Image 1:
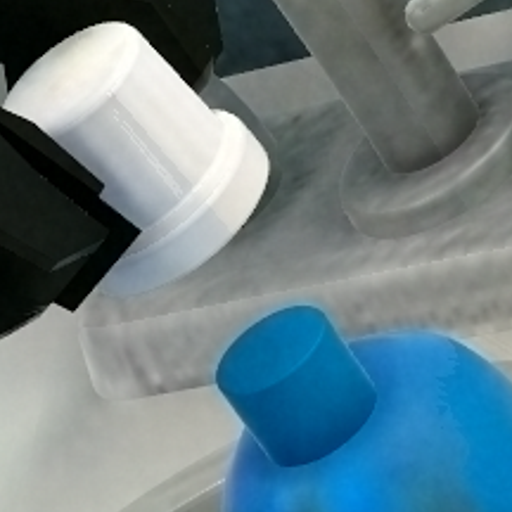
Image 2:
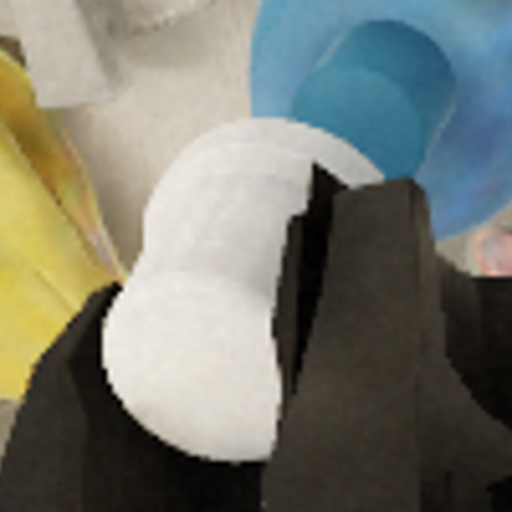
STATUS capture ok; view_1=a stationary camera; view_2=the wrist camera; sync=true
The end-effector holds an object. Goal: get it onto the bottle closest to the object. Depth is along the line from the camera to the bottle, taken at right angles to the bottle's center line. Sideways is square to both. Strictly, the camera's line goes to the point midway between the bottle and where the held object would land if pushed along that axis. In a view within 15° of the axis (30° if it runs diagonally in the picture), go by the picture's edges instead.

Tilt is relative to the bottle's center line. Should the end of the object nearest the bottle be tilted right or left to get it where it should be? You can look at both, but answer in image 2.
right

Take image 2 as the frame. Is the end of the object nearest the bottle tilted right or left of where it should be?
left

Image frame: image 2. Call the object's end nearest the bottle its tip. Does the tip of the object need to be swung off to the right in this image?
Yes.
